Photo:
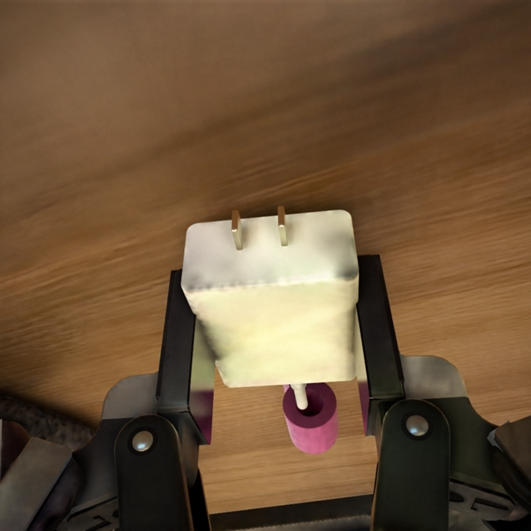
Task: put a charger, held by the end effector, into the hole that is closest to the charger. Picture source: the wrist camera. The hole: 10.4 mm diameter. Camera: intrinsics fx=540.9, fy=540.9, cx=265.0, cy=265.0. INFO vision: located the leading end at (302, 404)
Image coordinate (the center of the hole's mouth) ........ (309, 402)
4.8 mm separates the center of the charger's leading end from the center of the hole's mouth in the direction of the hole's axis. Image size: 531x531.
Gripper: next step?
Move the charger 2.5 mm right and 2.3 mm away from the camera. Then slide it straight in.
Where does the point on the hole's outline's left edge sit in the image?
(294, 405)
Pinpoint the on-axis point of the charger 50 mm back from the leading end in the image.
(289, 331)
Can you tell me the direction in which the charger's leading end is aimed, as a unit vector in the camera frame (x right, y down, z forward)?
[0.13, 0.61, 0.79]
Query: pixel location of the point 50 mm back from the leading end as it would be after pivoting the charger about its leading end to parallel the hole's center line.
(288, 330)
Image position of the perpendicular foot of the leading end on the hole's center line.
(308, 396)
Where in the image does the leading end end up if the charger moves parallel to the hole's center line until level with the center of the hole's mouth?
(303, 409)
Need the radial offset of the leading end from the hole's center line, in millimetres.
3.4 mm
